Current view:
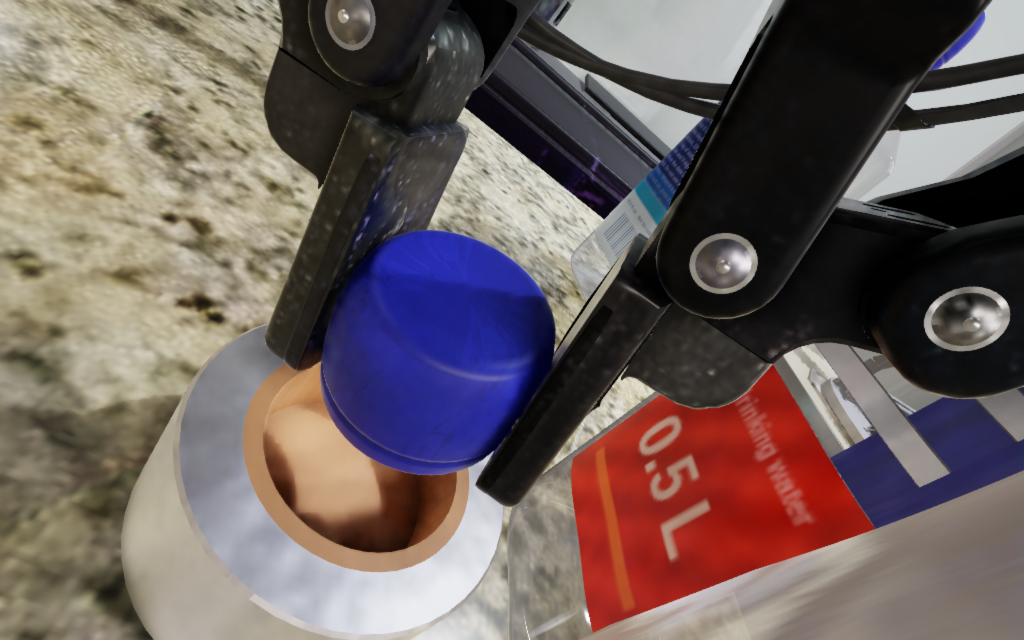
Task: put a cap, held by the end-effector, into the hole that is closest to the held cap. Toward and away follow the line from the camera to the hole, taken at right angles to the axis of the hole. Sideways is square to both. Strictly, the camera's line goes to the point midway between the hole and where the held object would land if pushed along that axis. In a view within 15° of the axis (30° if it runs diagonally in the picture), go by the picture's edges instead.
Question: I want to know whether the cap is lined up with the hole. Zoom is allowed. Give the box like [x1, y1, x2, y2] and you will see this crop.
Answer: [210, 240, 610, 640]
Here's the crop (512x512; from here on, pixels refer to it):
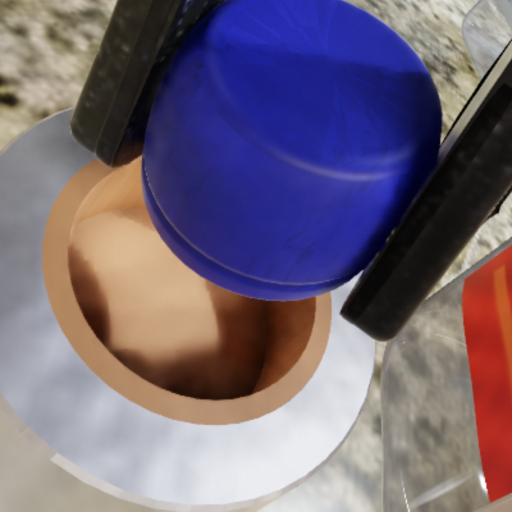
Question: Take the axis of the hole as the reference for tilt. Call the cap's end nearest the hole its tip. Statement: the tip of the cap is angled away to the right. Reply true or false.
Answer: true
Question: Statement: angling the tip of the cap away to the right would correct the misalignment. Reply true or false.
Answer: false
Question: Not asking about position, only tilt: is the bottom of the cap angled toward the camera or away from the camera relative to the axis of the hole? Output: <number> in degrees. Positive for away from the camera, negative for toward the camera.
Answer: 11
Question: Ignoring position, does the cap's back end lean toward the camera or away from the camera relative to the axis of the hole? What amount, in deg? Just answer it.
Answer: toward, 11°
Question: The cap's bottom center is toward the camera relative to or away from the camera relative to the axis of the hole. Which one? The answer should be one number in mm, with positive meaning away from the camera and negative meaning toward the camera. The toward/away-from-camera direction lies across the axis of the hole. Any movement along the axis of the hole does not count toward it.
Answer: 2
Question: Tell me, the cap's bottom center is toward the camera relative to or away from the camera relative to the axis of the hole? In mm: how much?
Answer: away, 2 mm
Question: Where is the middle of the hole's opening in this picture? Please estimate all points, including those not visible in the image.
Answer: [205, 265]
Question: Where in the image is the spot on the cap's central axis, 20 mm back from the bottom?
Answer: [322, 84]
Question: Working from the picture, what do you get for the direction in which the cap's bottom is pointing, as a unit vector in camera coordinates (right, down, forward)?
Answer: [-0.41, 0.65, 0.64]
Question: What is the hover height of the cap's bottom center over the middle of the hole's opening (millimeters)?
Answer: 15 mm
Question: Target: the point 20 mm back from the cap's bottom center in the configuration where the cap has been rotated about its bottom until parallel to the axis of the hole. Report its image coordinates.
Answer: [363, 90]
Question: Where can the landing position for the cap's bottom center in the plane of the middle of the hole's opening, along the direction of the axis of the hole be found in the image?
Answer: [209, 253]
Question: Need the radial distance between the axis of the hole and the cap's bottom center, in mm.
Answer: 2 mm
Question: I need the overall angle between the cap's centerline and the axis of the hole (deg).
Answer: 15°
